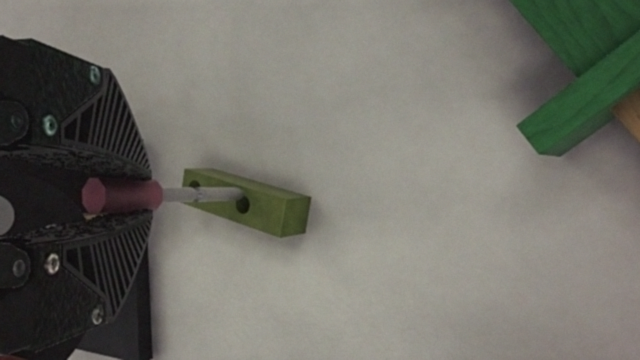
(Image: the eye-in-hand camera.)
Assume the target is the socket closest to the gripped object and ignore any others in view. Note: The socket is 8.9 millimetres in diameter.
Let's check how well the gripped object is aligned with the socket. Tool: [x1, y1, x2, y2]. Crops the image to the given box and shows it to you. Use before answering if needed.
[190, 150, 290, 250]
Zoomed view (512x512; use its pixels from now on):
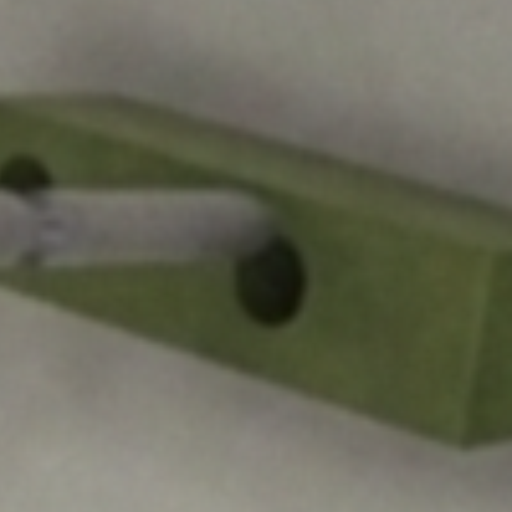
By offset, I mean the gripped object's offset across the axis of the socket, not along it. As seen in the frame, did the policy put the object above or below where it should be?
Above
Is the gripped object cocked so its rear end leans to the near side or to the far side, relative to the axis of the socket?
near side
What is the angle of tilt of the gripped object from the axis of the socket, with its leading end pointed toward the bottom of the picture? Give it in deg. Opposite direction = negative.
2
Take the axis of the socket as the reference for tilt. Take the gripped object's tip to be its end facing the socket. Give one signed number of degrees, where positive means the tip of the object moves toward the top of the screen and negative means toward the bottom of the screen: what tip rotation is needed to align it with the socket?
2
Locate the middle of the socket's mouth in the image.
x=270, y=280
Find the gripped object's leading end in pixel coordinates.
x=266, y=225
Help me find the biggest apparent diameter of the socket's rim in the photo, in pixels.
97 px
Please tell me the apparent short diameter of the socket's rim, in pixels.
72 px
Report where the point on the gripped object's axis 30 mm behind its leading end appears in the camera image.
x=39, y=228
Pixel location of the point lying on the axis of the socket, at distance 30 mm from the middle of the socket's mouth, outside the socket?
x=25, y=301
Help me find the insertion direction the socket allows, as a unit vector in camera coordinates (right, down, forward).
[0.55, -0.02, 0.83]
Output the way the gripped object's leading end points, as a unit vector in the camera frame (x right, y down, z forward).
[0.49, 0.01, 0.87]
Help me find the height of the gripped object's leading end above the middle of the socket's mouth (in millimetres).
0.5 mm
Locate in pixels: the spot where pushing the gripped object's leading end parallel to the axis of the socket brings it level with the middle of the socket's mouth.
x=269, y=225
